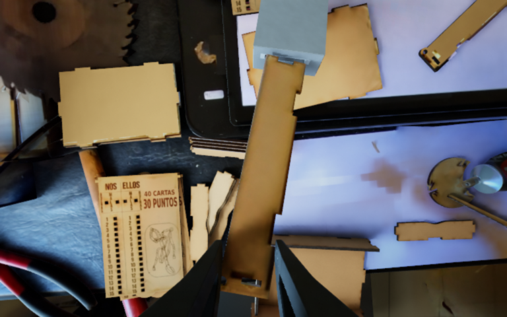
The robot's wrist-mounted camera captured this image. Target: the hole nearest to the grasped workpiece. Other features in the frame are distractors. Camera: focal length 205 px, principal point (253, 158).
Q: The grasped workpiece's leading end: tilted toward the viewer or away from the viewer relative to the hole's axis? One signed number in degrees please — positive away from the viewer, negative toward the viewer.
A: -2
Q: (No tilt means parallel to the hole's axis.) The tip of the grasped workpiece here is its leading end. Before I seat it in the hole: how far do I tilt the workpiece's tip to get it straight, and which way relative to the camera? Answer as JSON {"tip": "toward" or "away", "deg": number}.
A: {"tip": "away", "deg": 2}
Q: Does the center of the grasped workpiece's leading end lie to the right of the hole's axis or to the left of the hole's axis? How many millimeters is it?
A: 0.7 mm right
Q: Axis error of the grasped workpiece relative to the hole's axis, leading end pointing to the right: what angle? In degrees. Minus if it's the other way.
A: 3
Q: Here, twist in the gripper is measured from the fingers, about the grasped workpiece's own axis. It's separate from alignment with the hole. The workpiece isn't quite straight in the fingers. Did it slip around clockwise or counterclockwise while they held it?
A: It slipped around clockwise, 5 degrees.
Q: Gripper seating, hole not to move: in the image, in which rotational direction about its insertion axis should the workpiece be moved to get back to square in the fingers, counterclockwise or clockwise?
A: Counterclockwise
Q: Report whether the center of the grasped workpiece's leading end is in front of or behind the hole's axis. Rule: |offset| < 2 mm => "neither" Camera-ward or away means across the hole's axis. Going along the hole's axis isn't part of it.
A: in front
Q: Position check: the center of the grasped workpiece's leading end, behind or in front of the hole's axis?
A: in front
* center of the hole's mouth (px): (284, 59)
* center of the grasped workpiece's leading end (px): (285, 60)
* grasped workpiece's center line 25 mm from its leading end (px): (279, 95)
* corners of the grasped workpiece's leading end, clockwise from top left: (266, 53), (306, 63), (304, 66), (265, 56)
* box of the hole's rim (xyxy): [264, 54, 305, 63]
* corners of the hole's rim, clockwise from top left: (265, 54), (305, 59), (304, 63), (264, 58)
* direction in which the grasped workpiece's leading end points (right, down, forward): [0.19, -0.96, 0.22]
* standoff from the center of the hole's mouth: 3.8 mm
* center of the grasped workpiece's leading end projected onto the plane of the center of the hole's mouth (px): (286, 55)
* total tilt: 4°
